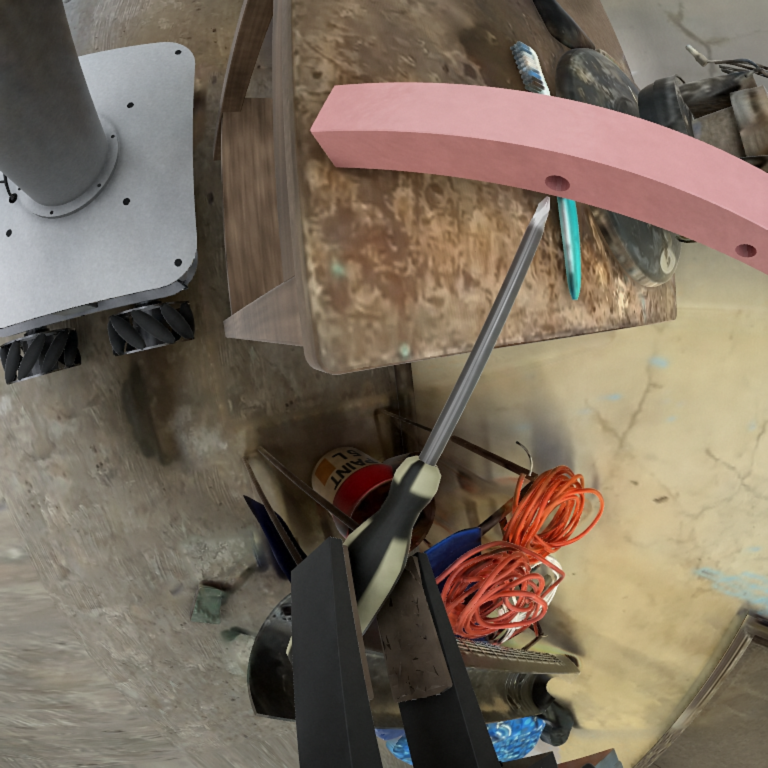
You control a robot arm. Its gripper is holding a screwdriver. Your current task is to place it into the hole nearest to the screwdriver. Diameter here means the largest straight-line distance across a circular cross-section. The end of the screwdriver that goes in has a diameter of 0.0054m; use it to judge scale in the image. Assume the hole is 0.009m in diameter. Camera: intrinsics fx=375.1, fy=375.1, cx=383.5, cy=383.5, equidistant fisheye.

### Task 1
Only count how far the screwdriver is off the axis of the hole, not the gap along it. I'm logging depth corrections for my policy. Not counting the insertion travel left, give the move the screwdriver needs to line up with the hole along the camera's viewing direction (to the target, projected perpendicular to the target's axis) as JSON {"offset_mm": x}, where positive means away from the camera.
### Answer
{"offset_mm": 4}
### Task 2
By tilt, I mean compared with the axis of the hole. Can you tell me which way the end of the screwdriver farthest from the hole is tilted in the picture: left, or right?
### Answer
Left
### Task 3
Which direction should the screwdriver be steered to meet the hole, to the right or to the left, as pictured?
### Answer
It should be steered to the right.
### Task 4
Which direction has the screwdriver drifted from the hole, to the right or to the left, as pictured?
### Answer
It has drifted to the left.
